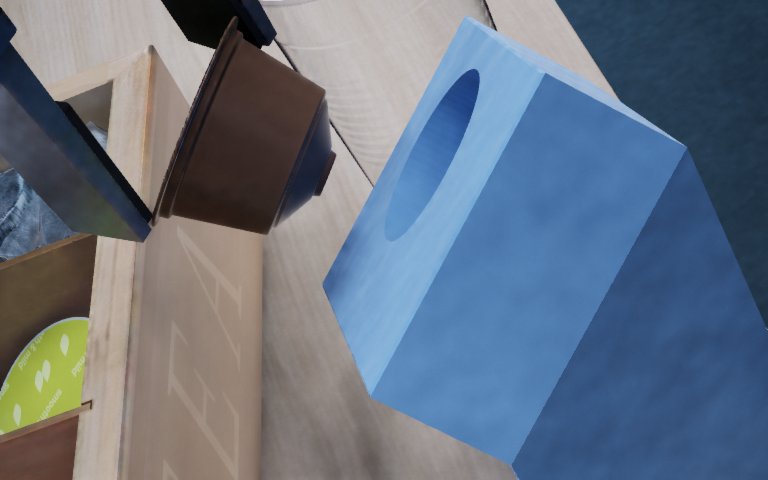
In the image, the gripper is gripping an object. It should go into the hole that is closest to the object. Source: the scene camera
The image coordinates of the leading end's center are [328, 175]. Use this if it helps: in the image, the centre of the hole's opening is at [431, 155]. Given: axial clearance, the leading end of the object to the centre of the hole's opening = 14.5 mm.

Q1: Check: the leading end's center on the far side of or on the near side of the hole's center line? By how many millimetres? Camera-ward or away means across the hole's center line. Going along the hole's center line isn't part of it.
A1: Far side, 26.7 mm
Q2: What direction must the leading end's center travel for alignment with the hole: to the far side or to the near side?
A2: Near side
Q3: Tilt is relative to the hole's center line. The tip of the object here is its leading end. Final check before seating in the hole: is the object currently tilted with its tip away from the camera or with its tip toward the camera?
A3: It is tilted with its tip 10° toward the camera.
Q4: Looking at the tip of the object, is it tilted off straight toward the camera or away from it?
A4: Toward
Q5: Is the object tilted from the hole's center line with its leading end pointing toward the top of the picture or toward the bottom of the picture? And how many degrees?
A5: Up, 5°
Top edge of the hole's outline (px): [475, 68]
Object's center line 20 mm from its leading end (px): [251, 144]
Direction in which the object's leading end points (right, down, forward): [0.93, 0.37, 0.04]
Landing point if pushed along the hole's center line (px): [381, 202]
